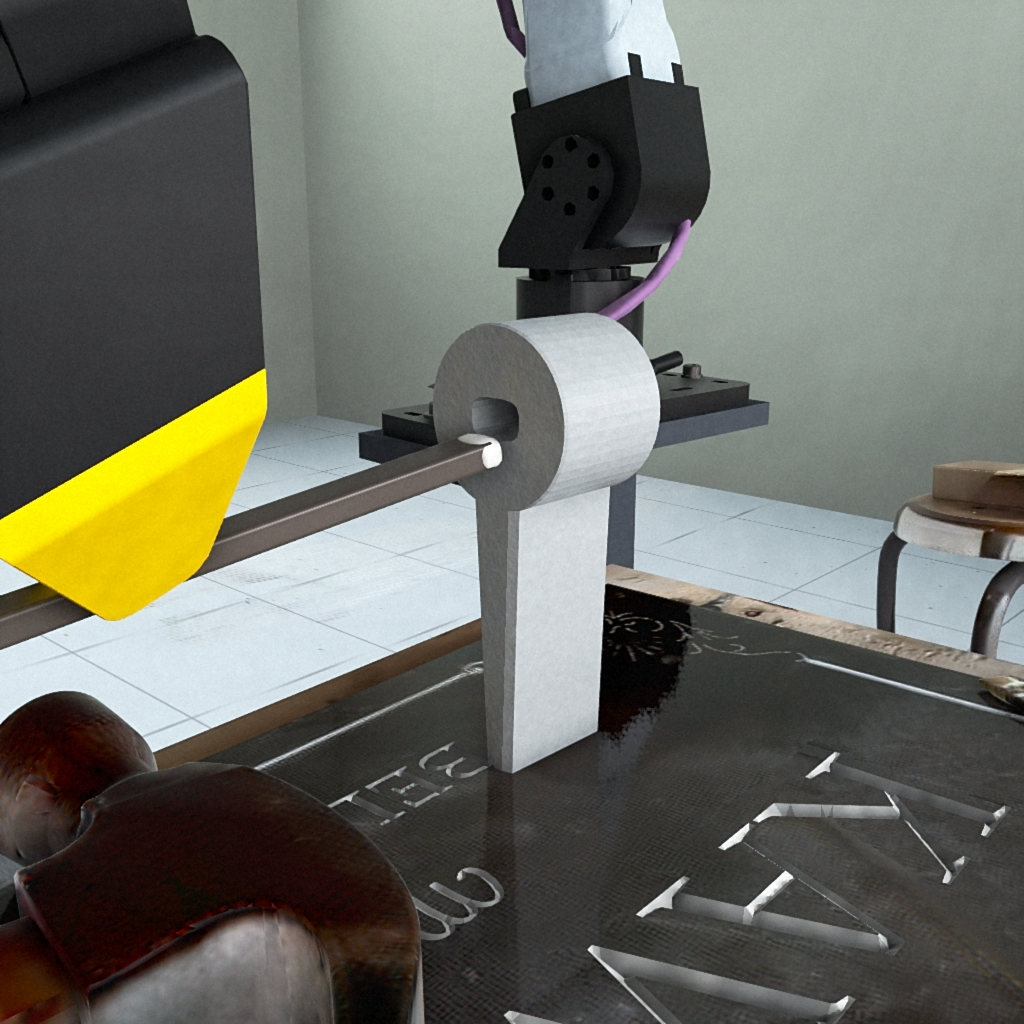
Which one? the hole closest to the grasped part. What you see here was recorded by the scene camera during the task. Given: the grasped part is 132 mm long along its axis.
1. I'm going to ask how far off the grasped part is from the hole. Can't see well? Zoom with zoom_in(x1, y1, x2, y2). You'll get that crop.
zoom_in(240, 280, 550, 590)
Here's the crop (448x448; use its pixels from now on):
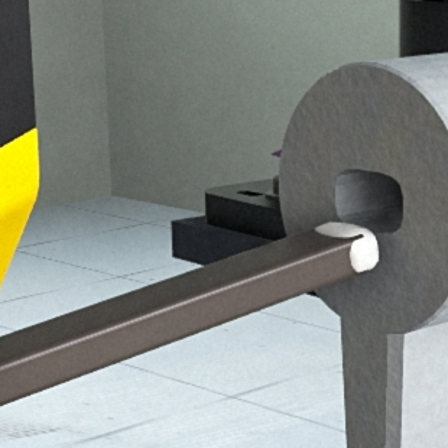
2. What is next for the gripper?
Swing the grasped part's tail end 6.5° toward the top of the picture and 9.3° to the near side, pivoting on its leading end. Move the grasped part 4.5 mm toward the top of the picture. Then push it straight in.
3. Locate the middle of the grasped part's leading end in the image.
(359, 242)
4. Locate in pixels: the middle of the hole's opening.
(368, 201)
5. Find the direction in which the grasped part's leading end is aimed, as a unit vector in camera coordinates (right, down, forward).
[0.77, -0.31, 0.55]
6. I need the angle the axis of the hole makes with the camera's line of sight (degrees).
46.3°
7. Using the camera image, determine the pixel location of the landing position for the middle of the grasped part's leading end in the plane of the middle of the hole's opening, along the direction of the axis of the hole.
(376, 238)
